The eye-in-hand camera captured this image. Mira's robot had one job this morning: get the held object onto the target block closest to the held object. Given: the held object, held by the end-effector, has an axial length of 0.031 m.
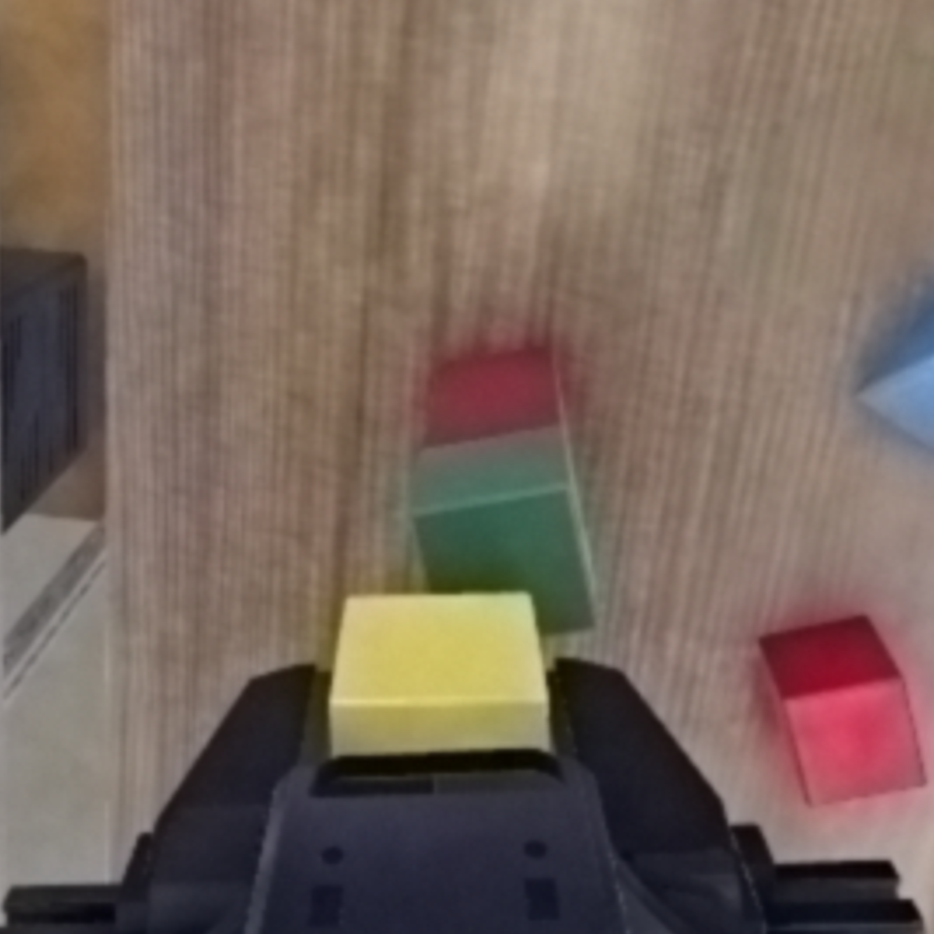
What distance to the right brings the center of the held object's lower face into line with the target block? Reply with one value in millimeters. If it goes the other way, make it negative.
9.5
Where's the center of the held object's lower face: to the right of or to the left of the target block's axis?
left
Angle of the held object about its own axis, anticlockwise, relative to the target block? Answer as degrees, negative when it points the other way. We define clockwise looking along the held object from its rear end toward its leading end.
-10.7
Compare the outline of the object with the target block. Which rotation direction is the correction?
Counterclockwise
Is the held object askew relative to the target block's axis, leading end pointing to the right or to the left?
left
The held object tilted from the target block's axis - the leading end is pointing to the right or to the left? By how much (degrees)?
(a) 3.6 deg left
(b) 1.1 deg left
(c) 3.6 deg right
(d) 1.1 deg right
a
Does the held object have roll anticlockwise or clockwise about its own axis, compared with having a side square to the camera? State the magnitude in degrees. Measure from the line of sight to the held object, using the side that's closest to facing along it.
anticlockwise, 1.2 deg
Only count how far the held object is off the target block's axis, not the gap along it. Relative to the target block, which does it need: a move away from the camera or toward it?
toward
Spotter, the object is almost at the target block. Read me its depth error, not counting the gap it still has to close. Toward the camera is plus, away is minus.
-6.7 mm
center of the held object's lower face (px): [440, 677]
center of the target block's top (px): [504, 572]
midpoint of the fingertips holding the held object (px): [440, 727]
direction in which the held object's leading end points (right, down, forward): [0.02, -0.21, 0.98]
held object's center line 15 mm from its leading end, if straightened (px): [434, 734]
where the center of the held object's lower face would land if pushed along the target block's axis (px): [448, 602]
